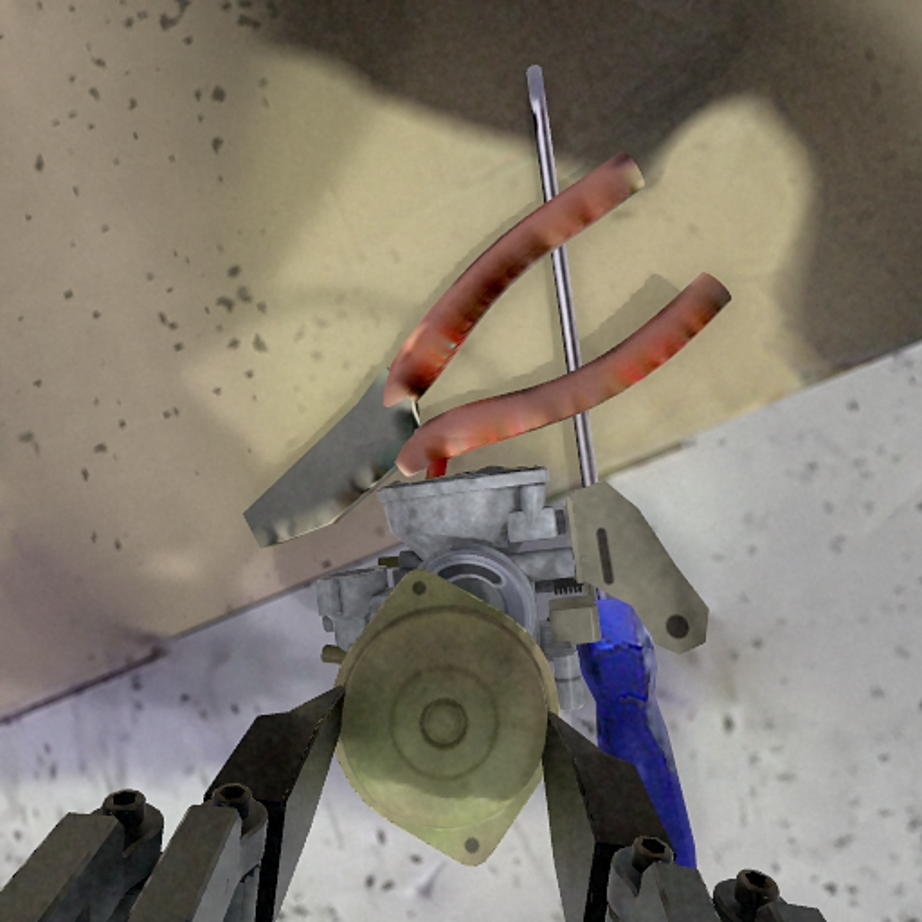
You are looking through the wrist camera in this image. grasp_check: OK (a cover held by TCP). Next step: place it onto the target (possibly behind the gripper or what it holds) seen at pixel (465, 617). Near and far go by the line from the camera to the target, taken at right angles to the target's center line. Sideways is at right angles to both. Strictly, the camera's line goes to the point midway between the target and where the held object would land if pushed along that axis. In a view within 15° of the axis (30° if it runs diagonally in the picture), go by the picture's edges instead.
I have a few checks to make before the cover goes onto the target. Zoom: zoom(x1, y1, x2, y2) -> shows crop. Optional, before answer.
zoom(260, 472, 710, 922)
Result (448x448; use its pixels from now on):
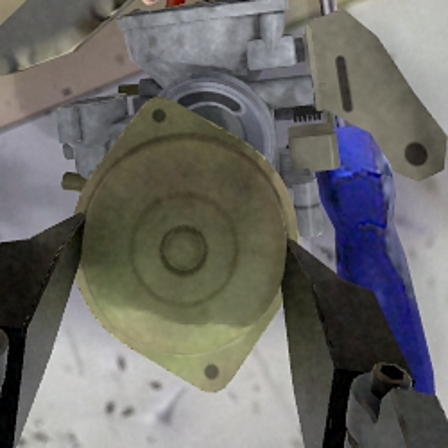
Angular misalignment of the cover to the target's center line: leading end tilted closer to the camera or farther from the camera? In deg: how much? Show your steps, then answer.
If it were straight, the cover would be seen about 20° from end-on
It's seen about 11° from end-on
Its rear end leans 20 - 11 = 9° closer to the camera, so its leading end points farther from the camera
So: farther, 9°
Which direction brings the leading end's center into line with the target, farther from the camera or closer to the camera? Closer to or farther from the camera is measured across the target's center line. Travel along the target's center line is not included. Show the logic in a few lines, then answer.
Leading end at (184, 239), target at (205, 145)
Gap along the axis ≈ 23.8 mm
Pushed straight on, it lands at (196, 209)
Its miss has a component of 61.5 px farther from the camera
Scale that way ≈ 3.76 px/mm
Offset = 61.5 / 3.76 = 16.4 mm
So: closer
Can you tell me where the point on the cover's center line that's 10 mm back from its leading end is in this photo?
(184, 248)
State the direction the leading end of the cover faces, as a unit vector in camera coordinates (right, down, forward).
[-0.01, 0.16, 0.99]
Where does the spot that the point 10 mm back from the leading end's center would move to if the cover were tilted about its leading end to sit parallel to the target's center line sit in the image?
(178, 254)
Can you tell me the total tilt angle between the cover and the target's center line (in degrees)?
10°
